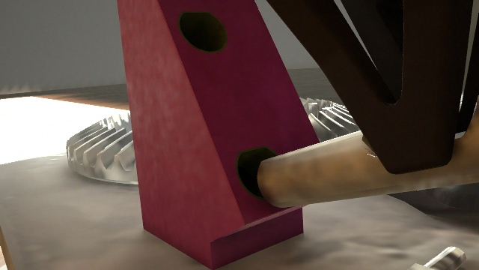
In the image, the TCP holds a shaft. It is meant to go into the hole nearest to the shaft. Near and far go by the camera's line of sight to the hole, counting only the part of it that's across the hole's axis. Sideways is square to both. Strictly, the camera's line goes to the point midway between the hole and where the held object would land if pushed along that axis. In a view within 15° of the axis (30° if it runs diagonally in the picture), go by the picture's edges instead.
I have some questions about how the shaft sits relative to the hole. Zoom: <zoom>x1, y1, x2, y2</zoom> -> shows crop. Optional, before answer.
<zoom>190, 30, 430, 270</zoom>
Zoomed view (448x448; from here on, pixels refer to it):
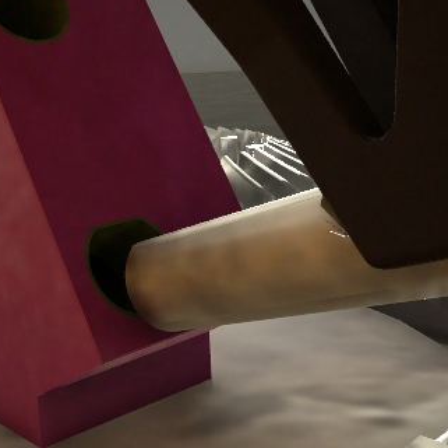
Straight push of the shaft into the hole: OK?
Not yet. Tilt the shaft's back end 10° up in the image and 5° away from the camera, pivoting on its leading end. Shift the shaft 5.9 mm up in the image and 1.3 mm towards the camera. Then guide it straight in.
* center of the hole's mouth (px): [133, 263]
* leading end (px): [163, 280]
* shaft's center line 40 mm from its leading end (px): [316, 246]
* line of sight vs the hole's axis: 39°
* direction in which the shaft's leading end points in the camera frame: [-0.51, 0.22, 0.83]
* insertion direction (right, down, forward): [-0.48, 0.41, 0.78]
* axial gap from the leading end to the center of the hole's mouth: 3.5 mm
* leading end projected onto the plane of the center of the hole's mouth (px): [154, 286]
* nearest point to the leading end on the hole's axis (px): [143, 257]
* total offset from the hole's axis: 6.0 mm
